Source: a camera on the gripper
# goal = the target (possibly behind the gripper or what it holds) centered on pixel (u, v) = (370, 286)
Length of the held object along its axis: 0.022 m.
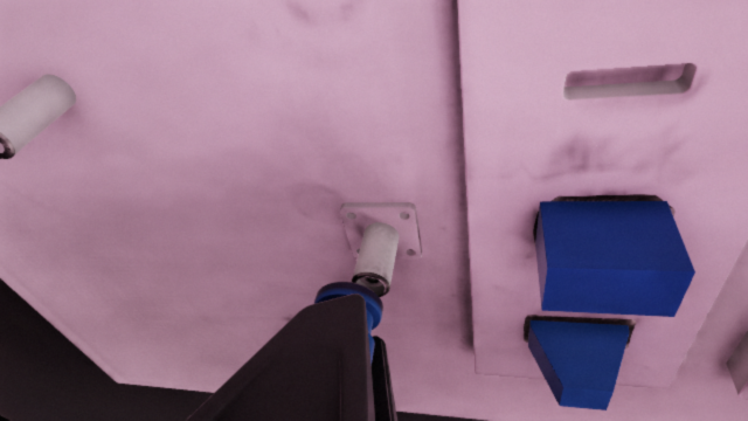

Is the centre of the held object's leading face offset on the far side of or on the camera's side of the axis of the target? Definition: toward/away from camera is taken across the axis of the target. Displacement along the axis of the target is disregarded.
far side
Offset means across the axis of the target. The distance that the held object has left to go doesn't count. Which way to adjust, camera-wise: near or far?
Near.
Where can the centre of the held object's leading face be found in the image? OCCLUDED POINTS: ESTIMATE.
[349, 301]
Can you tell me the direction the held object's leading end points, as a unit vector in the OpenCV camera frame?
[0.14, -0.68, 0.72]
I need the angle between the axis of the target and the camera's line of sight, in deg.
54°
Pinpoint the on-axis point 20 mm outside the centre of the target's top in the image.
[350, 374]
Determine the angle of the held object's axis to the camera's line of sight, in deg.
55°
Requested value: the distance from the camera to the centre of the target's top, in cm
10.1 cm
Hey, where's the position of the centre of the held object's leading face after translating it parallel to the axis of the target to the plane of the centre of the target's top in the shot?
[353, 288]
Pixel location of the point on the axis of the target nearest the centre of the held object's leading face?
[367, 300]
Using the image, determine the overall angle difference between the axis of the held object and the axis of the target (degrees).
2°
